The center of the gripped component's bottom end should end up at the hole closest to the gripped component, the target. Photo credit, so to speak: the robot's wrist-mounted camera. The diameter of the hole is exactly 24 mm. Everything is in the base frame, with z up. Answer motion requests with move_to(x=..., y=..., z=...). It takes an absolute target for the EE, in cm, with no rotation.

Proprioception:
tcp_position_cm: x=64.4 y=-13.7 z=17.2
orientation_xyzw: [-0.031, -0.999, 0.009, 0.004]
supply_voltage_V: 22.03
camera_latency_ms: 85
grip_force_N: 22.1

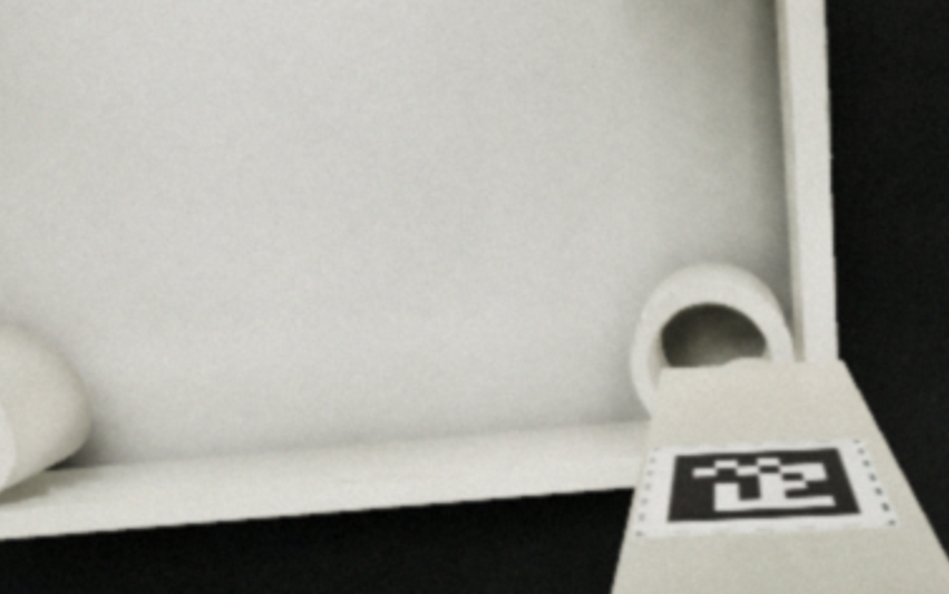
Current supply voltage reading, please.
22.03 V

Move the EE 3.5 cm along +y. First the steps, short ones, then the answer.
Now at x=64.4 y=-13.7 z=17.2
Move by x=0.0 y=3.5 z=0.0
x: 64.4 + 0.0 = 64.4
y: -13.7 + 3.5 = -10.2
z: 17.2 + 0.0 = 17.2
So: move_to(x=64.4, y=-10.2, z=17.2)
